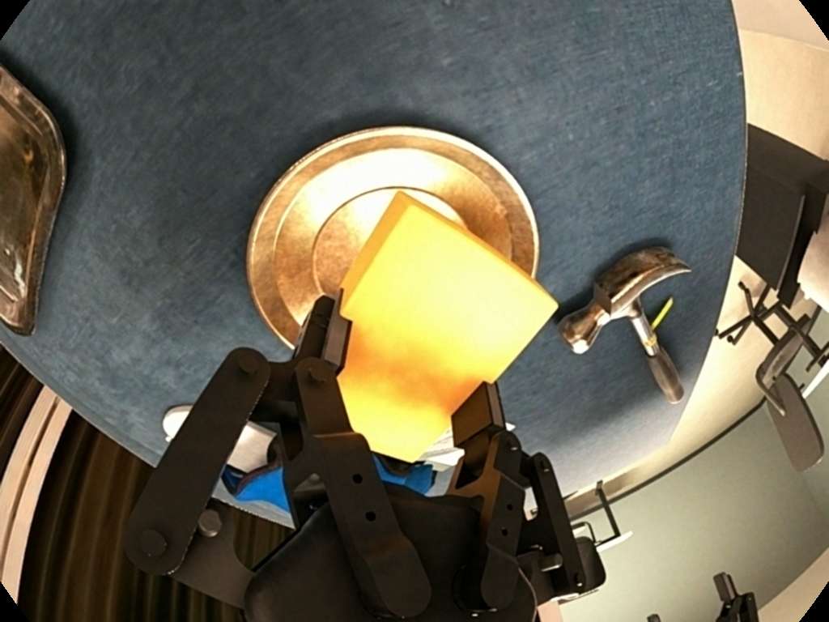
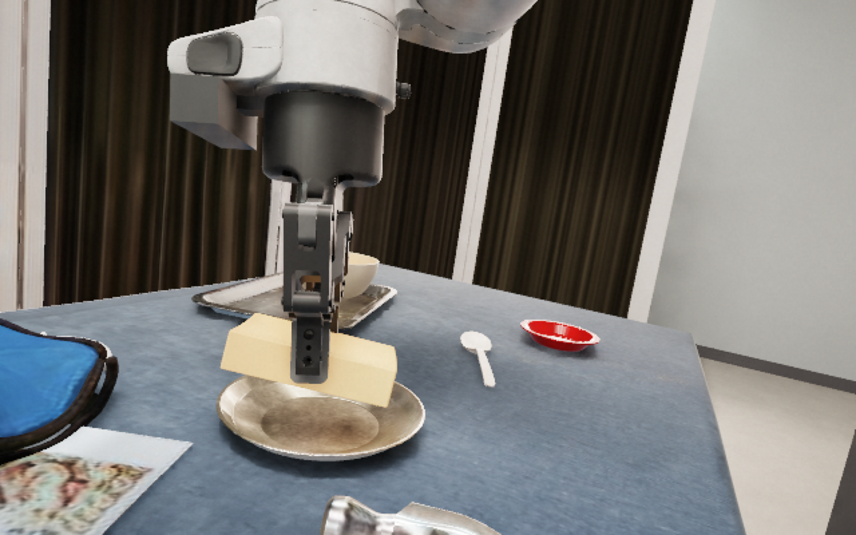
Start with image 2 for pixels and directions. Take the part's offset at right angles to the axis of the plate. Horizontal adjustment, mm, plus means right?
10.4 mm
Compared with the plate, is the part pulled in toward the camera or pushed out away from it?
Pulled in
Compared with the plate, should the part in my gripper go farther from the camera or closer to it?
It should go farther from the camera.
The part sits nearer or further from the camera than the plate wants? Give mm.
Nearer, 6.3 mm.
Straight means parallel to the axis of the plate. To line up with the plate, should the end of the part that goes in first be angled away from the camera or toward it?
away
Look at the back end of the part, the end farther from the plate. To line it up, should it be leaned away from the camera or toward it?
Toward it
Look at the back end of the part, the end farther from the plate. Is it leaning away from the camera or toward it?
Away
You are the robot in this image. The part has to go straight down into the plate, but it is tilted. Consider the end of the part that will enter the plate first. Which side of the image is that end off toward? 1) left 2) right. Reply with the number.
1
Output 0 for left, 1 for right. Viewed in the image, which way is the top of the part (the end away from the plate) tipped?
1
